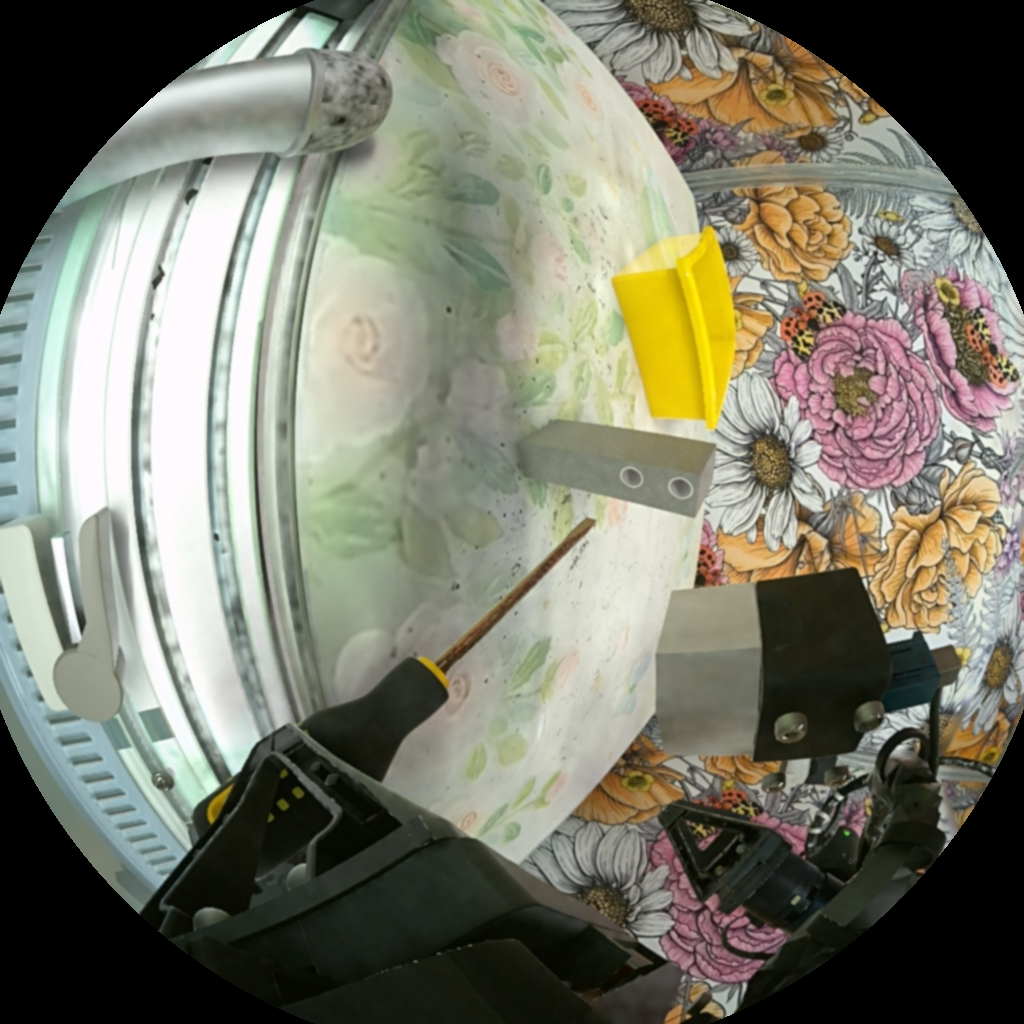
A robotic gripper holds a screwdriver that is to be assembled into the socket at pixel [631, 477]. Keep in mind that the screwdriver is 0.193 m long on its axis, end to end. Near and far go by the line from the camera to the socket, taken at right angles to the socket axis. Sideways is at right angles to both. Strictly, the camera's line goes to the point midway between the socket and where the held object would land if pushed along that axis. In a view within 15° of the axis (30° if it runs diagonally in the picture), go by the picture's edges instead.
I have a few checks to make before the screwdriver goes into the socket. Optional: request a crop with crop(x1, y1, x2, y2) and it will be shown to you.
crop(540, 440, 660, 560)
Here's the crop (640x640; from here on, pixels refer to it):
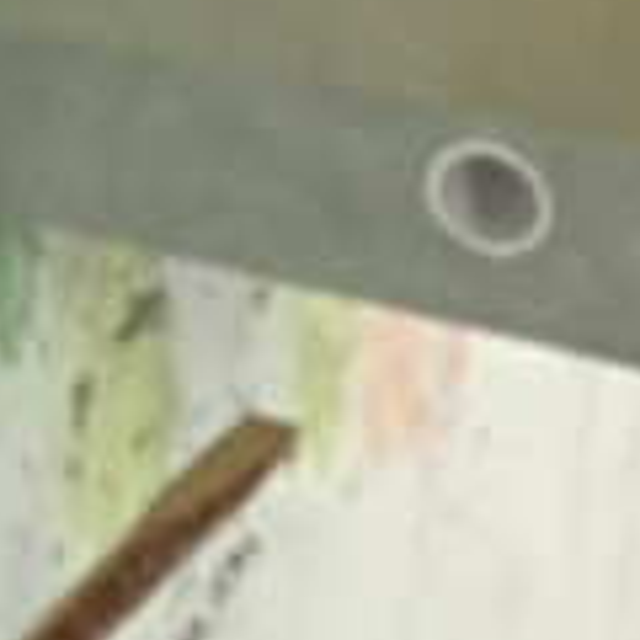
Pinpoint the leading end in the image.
(276, 422)
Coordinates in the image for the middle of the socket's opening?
(488, 199)
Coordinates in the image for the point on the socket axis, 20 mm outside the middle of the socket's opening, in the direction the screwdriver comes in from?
(401, 295)
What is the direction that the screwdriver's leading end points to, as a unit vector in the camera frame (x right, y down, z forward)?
[0.62, -0.48, 0.62]
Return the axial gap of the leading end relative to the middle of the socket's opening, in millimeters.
32.8 mm
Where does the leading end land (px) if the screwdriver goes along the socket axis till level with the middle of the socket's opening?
(431, 254)
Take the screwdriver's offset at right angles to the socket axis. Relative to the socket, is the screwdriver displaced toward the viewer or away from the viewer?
Away from the viewer
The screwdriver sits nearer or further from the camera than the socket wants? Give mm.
Further, 9.4 mm.
